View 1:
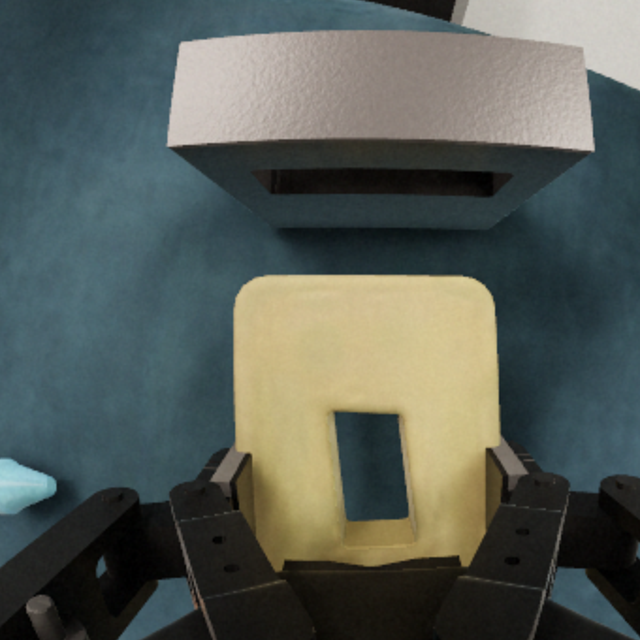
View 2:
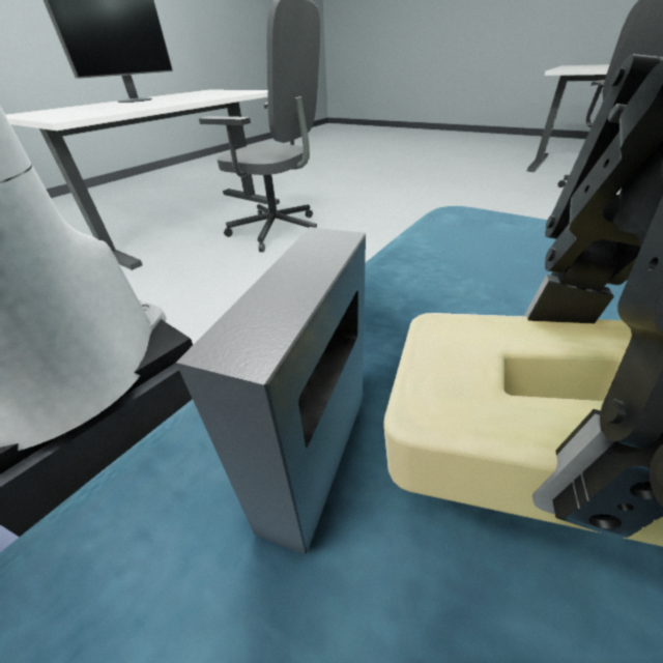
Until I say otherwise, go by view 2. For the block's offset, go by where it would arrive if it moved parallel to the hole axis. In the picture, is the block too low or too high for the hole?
It's too low in the picture.

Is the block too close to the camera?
Yes.

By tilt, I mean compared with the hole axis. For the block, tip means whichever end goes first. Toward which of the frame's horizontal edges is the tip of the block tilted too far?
Toward the bottom edge

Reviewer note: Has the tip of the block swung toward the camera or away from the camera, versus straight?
The tip has swung 5° away from the camera.

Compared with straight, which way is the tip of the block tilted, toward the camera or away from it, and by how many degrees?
Away from the camera, 5°
